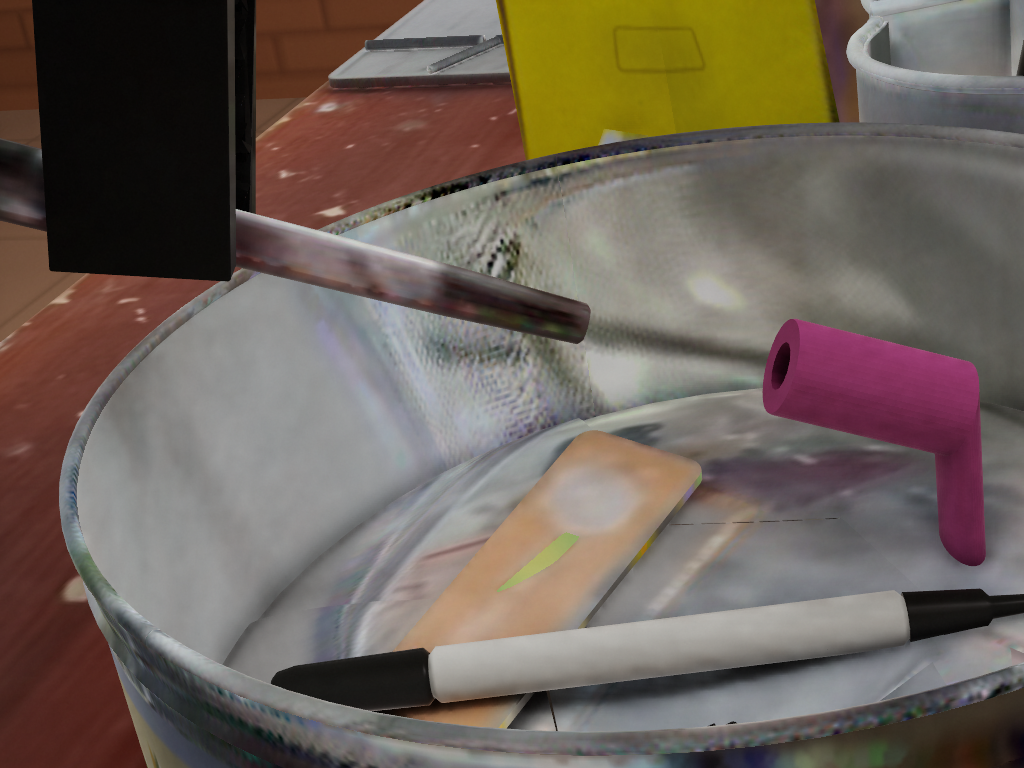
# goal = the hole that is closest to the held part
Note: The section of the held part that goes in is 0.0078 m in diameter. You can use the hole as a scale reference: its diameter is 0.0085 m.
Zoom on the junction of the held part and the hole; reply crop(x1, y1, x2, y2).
crop(230, 50, 810, 630)
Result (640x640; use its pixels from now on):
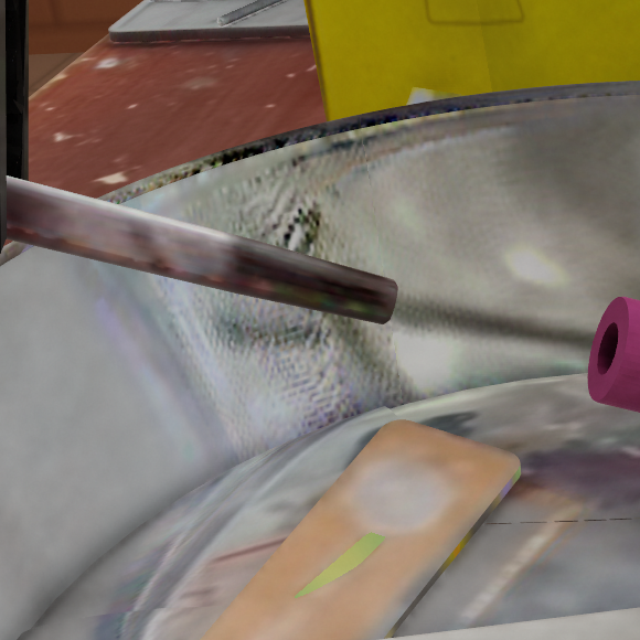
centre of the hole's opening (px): x=607, y=348
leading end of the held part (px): x=392, y=303
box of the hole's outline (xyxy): [597, 322, 618, 374]
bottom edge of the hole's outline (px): x=601, y=375
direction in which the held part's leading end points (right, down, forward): [0.97, 0.23, 0.11]
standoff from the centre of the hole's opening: 34 mm
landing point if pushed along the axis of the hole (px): x=601, y=353
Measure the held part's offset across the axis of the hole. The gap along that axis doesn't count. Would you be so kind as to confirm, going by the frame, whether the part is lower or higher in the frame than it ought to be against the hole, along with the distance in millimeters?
Lower, 1 mm
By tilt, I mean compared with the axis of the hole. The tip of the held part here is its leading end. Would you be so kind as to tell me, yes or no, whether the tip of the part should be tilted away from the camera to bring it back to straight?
Yes
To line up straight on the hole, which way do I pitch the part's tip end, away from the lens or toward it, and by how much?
Away from the lens, 3°
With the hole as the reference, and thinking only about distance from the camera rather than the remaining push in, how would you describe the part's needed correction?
Closer to the camera
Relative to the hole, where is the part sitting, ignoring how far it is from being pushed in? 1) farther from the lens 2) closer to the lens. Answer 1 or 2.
1
